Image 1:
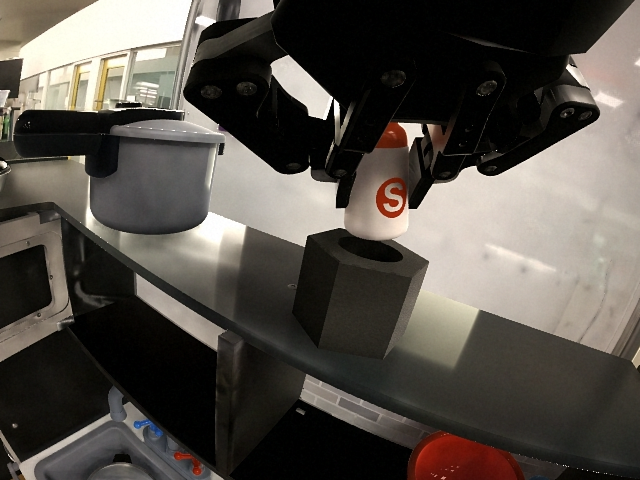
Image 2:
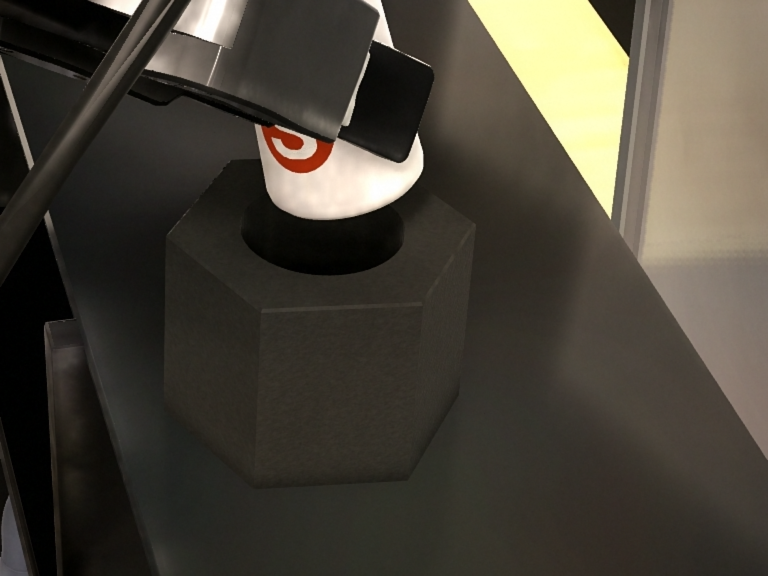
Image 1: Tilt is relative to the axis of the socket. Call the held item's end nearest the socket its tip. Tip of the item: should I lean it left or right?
Left.
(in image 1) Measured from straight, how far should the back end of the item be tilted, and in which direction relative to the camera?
11°, away from the camera
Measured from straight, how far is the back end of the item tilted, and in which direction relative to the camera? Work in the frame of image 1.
11°, toward the camera
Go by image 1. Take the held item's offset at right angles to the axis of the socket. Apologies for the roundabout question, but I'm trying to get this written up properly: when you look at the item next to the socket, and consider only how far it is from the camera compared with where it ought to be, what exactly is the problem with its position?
It's too far from the camera
